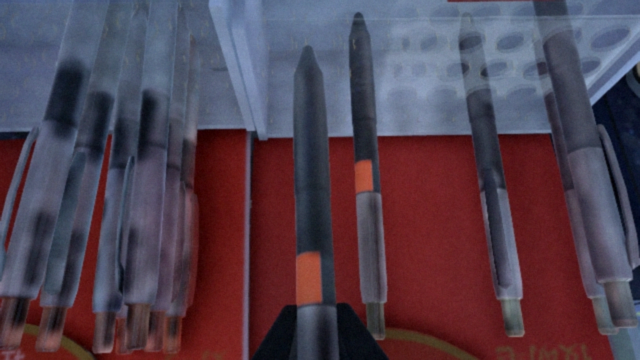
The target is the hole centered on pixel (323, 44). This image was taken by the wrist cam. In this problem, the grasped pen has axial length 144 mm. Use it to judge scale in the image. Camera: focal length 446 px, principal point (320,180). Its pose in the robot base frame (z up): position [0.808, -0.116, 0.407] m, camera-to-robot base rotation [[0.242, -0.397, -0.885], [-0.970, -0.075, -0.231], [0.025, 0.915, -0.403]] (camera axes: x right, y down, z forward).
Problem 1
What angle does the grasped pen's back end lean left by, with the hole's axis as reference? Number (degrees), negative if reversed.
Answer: -1

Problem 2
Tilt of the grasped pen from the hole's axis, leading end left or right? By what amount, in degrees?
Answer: Left, 1°

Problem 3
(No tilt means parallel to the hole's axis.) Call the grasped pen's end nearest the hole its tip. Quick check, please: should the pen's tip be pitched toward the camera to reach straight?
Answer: Yes

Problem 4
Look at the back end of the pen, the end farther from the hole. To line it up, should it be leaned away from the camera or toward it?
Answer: Away

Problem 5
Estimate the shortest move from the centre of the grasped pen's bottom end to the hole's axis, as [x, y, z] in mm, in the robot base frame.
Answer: [-1.3, -6.1, 0.0]

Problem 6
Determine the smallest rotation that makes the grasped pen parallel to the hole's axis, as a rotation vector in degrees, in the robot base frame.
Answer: [1, -5, 0]

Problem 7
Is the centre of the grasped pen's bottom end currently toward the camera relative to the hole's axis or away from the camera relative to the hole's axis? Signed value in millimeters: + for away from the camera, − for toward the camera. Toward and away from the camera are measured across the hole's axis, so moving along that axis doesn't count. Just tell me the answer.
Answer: -3

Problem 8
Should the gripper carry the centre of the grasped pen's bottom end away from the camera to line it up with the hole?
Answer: Yes

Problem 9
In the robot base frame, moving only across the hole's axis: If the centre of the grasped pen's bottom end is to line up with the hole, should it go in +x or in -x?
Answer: -x
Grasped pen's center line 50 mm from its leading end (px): (311,171)
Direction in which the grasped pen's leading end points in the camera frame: [-0.04, -0.87, 0.49]
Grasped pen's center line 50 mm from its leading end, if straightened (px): (309,178)
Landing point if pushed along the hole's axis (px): (307,39)
